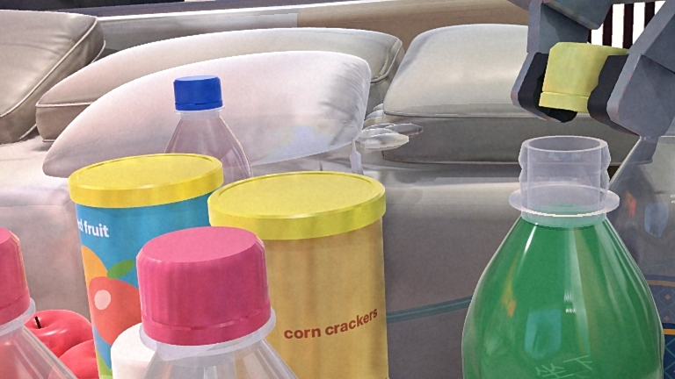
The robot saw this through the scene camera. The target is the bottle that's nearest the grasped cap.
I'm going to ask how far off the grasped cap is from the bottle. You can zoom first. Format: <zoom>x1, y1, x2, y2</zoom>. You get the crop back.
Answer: <zoom>430, 0, 650, 220</zoom>
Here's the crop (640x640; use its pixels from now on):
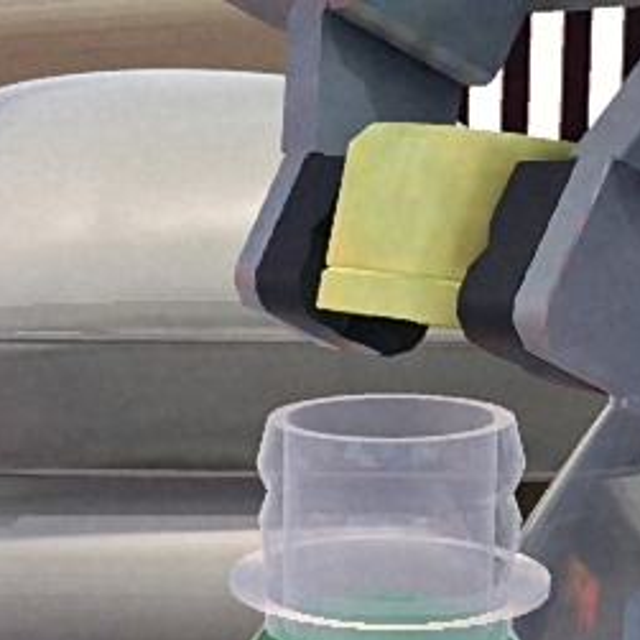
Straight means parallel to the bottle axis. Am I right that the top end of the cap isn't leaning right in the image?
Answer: No
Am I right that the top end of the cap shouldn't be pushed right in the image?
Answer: Yes
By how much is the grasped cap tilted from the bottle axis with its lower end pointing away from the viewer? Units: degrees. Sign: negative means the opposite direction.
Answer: -10
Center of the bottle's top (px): (390, 417)
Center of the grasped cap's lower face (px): (467, 329)
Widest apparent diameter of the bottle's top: 250 px
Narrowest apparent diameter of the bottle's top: 49 px
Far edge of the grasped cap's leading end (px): (461, 329)
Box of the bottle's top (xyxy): [266, 394, 516, 442]
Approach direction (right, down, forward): [0.05, 0.97, 0.25]
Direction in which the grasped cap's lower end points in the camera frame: [-0.15, 0.98, 0.13]
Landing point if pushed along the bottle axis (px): (465, 414)
